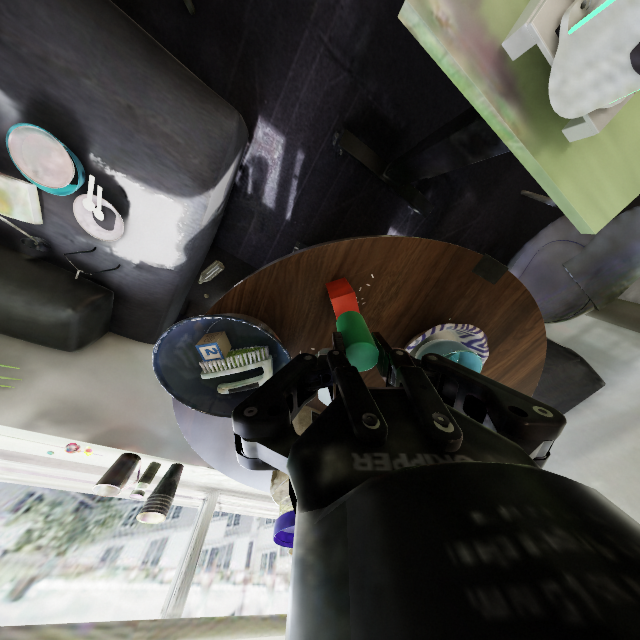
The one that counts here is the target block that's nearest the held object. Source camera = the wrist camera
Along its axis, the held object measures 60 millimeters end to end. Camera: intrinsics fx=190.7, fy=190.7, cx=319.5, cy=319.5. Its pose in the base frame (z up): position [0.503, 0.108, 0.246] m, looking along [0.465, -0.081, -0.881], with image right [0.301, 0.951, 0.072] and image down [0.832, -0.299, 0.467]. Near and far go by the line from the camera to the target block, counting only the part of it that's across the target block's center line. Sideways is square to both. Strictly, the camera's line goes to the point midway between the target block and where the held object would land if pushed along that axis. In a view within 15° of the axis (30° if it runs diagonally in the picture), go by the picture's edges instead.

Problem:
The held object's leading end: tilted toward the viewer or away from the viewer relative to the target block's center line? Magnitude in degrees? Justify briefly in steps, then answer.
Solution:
If it were straight, the held object would be seen about 32° from end-on
It's seen about 29° from end-on
Its tail end leans 32 - 29 = 3° toward the viewer, so its leading end points away from the viewer
So: away, 3°
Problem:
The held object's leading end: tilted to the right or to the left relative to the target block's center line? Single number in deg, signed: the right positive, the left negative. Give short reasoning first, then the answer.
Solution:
Leading end at [350, 322]
50 mm back along its center line: [358, 351]
If it were straight, that would be at [363, 352]
The difference has a component of 3.7 px to the left
At about 1.24 px/mm, that's 3.7 / 1.24 = 3.0 mm
Its tail end leans asin(3.0 / 50) = 3° that way, so its leading end points to the right
So: 3
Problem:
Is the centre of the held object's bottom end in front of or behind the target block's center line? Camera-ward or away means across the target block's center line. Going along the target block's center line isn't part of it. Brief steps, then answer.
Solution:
Leading end at [350, 322], target block at [345, 306]
Gap along the axis ≈ 28.8 mm
Pushed straight on, it lands at [344, 311]
Its miss has a component of 3.8 px away from the viewer
Scale that way ≈ 0.76 px/mm
Offset = 3.8 / 0.76 = 5.0 mm
So: behind
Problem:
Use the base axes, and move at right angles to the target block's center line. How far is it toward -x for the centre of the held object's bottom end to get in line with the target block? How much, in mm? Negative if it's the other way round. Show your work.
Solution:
Move to the right ≈ 3.0 mm, along [-0.14, 0.99, 0.00]
Move away from the viewer ≈ -5.0 mm, along [0.99, 0.14, 0.00]
x: 3.0 × -0.14 + -5.0 × 0.99 = -5.4 mm
So: 5.4
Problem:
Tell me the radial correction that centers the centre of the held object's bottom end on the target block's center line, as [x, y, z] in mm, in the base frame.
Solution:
[-5.4, 2.3, 0.0]
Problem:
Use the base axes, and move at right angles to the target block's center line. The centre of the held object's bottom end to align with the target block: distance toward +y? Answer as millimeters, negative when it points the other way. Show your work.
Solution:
Move to the right ≈ 3.0 mm, along [-0.14, 0.99, 0.00]
Move away from the viewer ≈ -5.0 mm, along [0.99, 0.14, 0.00]
y: 3.0 × 0.99 + -5.0 × 0.14 = 2.3 mm
So: 2.3
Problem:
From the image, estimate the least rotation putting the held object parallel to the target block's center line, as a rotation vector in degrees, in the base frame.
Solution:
[-4, 3, 0]
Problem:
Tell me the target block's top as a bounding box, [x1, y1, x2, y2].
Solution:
[330, 291, 360, 320]
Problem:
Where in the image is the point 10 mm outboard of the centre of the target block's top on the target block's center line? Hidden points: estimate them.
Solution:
[347, 310]
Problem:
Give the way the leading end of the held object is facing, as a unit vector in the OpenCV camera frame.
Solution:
[0.00, -0.45, 0.89]
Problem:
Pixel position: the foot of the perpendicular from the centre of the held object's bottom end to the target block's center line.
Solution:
[351, 317]
